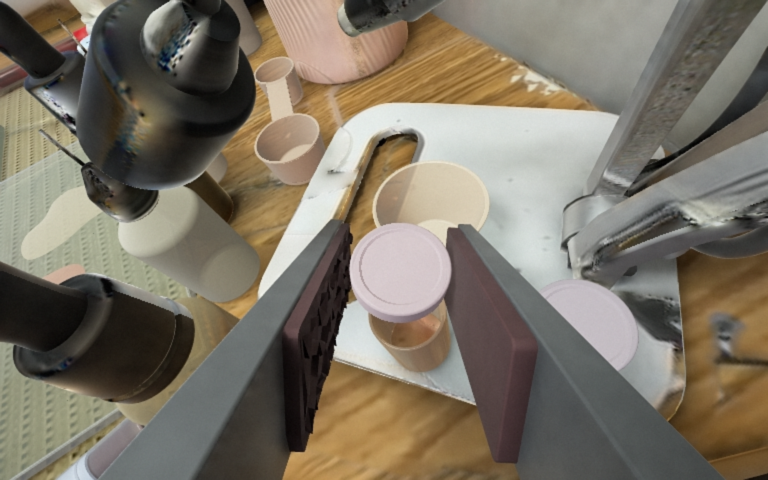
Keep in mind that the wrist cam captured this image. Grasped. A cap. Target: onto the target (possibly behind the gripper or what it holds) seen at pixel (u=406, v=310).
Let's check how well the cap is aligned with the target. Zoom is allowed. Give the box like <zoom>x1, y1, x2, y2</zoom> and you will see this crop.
<zoom>300, 190, 510, 400</zoom>
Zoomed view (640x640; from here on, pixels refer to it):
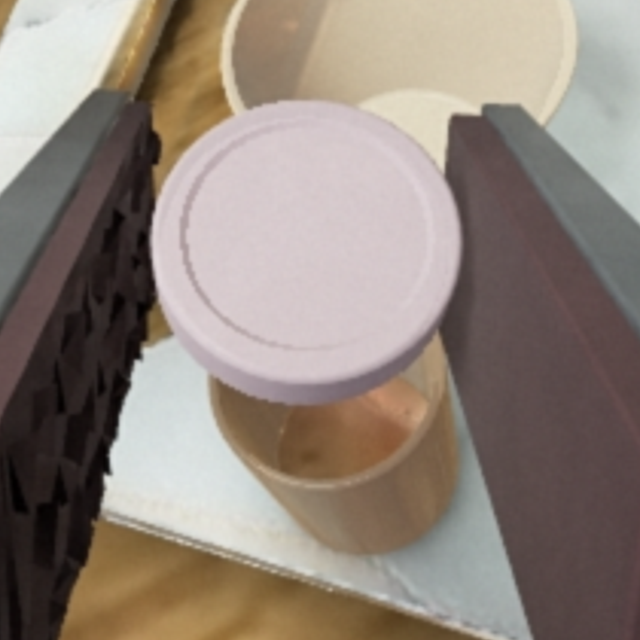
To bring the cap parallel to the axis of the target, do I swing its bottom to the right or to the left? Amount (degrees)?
Right, 10°
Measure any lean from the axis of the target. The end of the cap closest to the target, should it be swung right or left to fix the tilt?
It should be swung right.
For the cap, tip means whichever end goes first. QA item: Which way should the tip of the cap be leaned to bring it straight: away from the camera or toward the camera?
The tip should be leaned 6° toward the camera.
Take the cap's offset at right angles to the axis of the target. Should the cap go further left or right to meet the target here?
left
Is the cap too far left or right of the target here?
right
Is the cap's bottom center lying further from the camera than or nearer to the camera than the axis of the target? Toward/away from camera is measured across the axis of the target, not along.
Further
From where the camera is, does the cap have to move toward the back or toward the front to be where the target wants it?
front
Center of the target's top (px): (324,367)
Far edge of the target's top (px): (283,265)
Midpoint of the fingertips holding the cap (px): (301,208)
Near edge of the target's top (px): (369,483)
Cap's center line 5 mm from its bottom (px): (305,233)
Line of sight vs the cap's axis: 23°
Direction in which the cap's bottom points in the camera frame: [0.00, 0.48, 0.88]
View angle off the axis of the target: 21°
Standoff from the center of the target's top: 1.41 cm
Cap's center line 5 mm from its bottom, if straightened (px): (293,231)
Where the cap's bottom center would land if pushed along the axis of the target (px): (328,324)
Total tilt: 11°
